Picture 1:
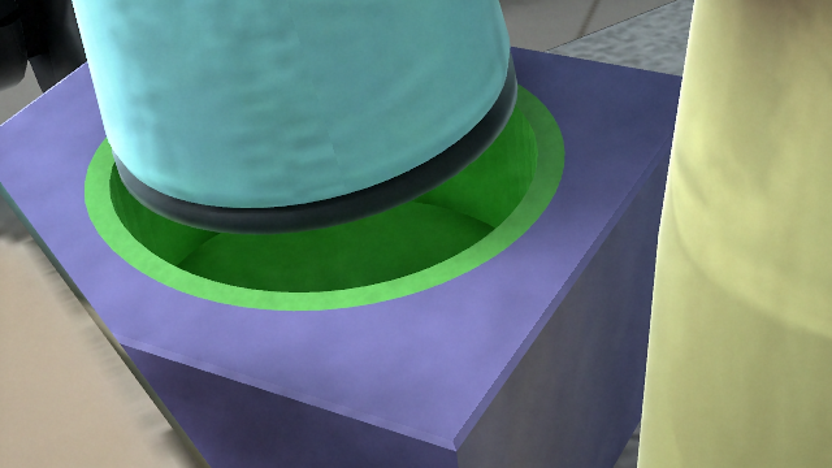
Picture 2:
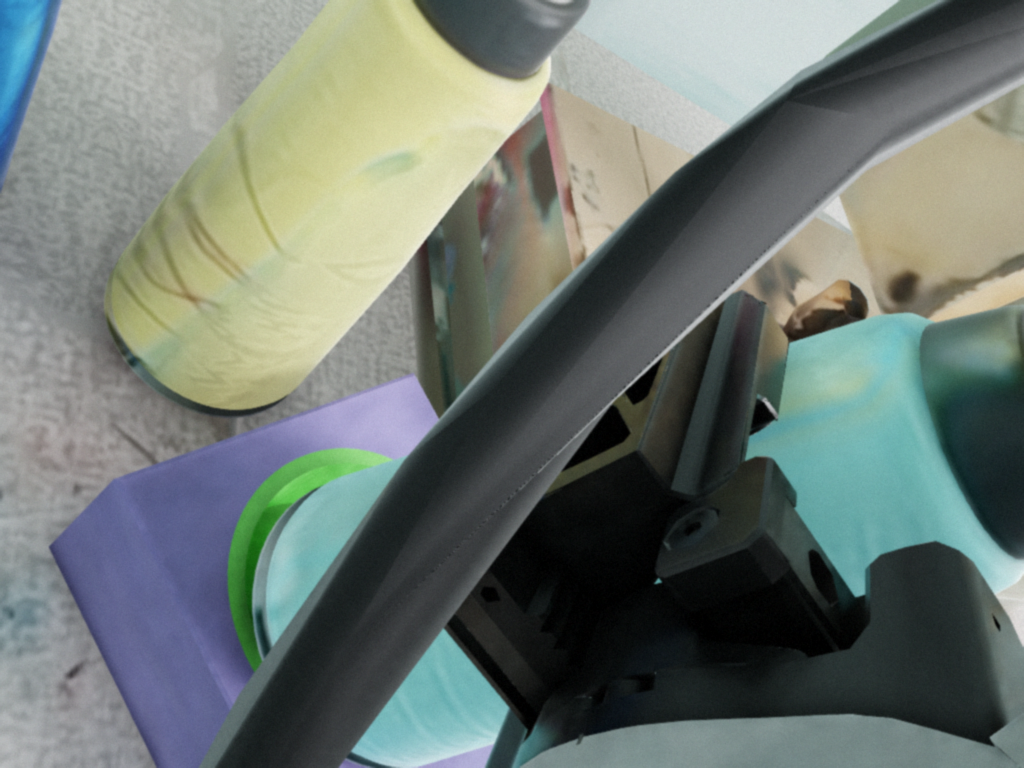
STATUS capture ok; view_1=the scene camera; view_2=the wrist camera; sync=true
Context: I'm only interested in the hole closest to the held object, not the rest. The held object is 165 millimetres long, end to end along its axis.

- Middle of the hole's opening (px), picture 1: (318, 161)
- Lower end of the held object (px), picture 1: (310, 118)
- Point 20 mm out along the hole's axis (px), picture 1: (301, 58)
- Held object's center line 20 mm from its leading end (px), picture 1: (280, 16)
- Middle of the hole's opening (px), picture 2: (376, 596)
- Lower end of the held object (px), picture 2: (376, 618)
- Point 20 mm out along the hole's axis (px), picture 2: (418, 574)
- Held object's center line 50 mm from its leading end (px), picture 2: (513, 578)
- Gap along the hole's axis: 4.1 mm
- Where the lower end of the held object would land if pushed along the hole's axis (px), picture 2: (367, 622)
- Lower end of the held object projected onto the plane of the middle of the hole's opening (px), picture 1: (314, 138)

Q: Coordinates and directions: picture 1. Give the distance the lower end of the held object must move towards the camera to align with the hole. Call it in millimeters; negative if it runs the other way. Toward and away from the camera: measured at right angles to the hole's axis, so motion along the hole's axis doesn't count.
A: +7.6

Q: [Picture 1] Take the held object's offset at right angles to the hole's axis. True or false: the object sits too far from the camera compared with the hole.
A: True

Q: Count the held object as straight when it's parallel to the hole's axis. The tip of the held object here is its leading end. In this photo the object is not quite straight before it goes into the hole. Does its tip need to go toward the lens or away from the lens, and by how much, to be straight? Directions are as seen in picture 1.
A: Away from the lens, 2°

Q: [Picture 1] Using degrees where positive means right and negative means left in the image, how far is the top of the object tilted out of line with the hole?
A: -6°
